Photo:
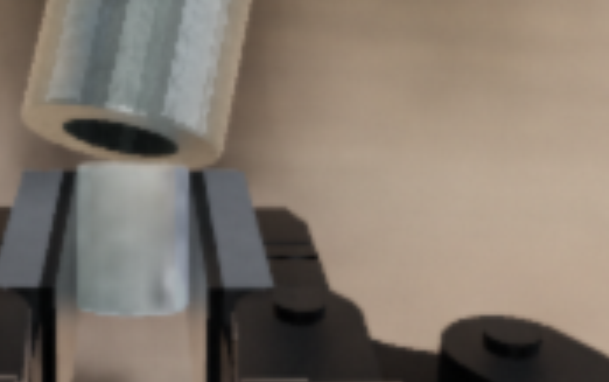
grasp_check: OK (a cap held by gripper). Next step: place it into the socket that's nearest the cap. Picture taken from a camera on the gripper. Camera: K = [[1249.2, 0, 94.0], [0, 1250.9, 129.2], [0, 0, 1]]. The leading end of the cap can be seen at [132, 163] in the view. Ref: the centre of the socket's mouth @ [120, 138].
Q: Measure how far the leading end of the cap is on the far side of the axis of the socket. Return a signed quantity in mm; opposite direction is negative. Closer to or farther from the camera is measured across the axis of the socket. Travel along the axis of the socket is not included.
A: -1.7
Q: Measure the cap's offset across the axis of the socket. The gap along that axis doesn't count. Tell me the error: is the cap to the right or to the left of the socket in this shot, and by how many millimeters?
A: To the right, 2.2 millimeters
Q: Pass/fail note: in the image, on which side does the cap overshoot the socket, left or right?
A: Right
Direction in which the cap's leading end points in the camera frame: [0.01, -1.00, 0.00]
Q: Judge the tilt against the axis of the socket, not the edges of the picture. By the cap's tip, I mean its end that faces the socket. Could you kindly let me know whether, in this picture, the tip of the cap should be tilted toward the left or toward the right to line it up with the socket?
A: The tip should be tilted toward the right.
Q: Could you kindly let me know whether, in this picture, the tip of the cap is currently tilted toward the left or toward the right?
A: The tip is tilted toward the left.
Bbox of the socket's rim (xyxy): [62, 118, 178, 156]
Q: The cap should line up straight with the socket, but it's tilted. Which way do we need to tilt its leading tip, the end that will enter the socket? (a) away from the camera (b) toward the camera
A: a
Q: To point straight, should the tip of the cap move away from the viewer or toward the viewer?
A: away
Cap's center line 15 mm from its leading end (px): [131, 280]
